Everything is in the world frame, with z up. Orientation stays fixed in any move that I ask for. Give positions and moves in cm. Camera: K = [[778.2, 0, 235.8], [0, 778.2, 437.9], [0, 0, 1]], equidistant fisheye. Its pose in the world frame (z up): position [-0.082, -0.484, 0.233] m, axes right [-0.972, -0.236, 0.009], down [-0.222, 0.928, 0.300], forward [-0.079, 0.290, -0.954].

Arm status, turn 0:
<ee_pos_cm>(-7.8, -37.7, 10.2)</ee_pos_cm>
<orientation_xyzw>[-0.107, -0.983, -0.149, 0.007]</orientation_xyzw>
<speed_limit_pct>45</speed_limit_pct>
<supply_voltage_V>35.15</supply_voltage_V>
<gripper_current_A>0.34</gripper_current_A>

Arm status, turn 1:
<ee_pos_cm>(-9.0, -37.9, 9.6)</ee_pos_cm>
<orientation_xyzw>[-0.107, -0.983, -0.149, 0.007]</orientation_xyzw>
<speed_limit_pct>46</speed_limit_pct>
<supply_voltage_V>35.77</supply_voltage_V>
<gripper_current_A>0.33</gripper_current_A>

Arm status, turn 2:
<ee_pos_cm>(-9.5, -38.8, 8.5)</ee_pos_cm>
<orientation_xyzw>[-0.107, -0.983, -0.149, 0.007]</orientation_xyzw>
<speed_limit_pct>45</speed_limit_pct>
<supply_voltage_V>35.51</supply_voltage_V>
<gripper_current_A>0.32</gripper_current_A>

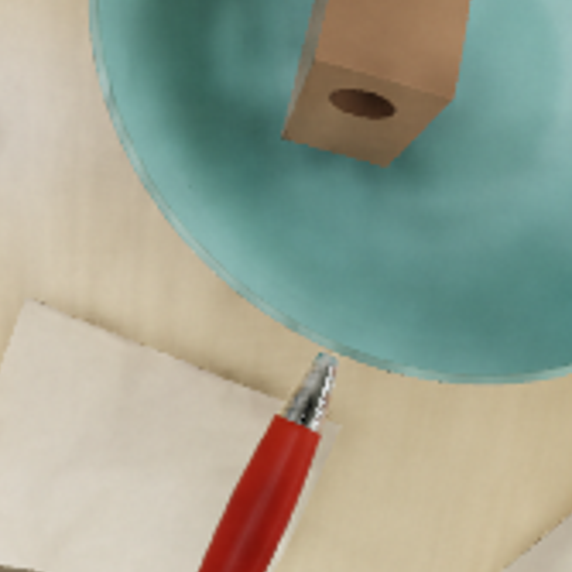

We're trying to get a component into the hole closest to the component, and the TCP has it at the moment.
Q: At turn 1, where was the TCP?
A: (-9.0, -37.9, 9.6)
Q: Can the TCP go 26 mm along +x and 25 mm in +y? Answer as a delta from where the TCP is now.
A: (2.6, 2.5, 0.0)
